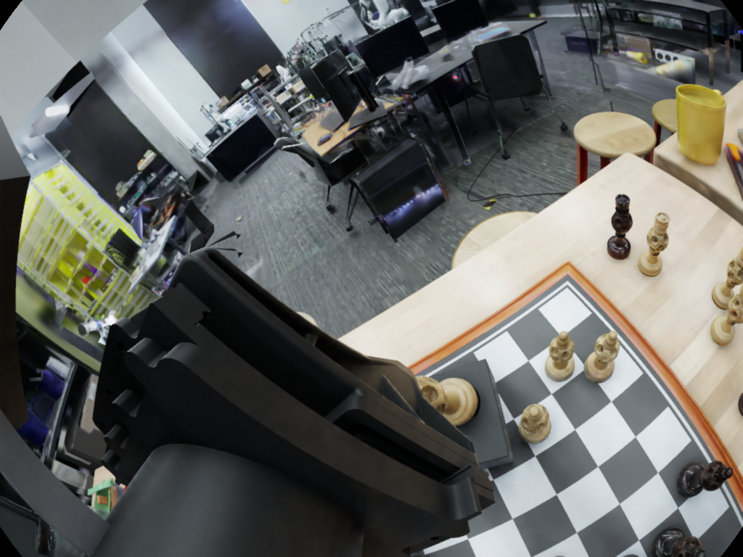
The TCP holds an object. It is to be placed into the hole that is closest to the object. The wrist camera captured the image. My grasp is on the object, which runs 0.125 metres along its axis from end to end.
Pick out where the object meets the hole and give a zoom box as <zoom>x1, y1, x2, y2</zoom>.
<zoom>410, 340, 510, 440</zoom>
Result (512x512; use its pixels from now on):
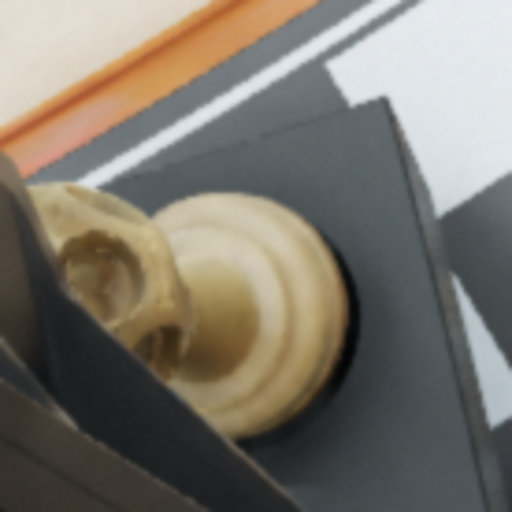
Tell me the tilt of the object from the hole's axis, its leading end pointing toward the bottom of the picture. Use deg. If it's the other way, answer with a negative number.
-12
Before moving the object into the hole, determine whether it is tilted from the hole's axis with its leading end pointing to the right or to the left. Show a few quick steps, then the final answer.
Leading end at (232, 318)
30 mm back along its center line: (139, 315)
If it were straight, that would be at (175, 258)
The difference has a component of 43.9 px to the left
At about 7.46 px/mm, that's 43.9 / 7.46 = 5.9 mm
Its back end leans asin(5.9 / 30) = 11° that way, so its leading end points to the right
=> Right
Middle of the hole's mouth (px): (227, 328)
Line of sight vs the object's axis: 24°
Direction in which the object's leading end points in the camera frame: [0.63, 0.35, 0.70]
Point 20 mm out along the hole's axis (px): (191, 292)
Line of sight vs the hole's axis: 21°
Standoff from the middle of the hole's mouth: 7.6 mm
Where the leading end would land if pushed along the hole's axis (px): (245, 330)
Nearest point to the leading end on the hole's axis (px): (214, 315)
